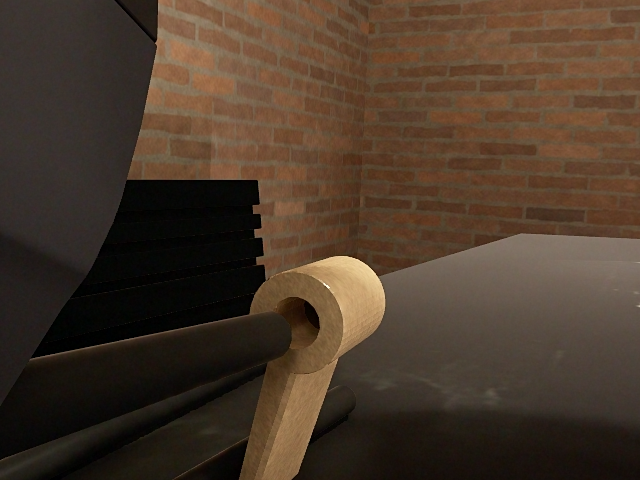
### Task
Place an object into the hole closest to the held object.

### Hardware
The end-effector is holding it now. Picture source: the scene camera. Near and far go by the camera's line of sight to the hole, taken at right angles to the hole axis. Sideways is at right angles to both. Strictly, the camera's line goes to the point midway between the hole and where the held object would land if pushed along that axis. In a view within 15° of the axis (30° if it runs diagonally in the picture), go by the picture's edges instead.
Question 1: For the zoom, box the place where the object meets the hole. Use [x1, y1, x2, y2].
[160, 240, 340, 420]
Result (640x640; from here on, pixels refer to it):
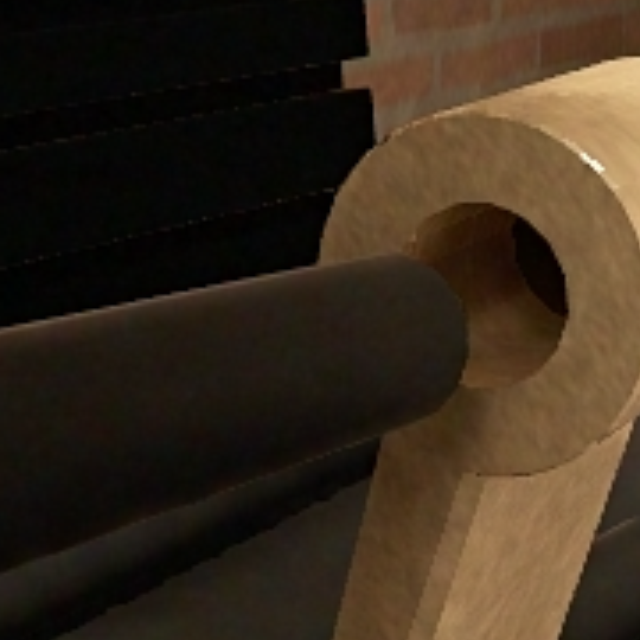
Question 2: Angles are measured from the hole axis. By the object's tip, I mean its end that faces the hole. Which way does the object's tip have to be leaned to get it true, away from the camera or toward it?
Toward
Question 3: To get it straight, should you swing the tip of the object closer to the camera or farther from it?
closer
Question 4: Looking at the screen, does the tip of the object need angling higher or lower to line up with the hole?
Higher
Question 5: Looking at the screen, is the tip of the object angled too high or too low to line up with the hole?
Too low
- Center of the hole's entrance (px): [480, 295]
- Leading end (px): [400, 336]
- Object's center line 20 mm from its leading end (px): [278, 370]
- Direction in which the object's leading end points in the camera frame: [0.36, 0.01, 0.93]
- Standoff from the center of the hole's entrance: 14.6 mm
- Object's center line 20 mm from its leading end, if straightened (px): [275, 397]
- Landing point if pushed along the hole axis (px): [477, 298]
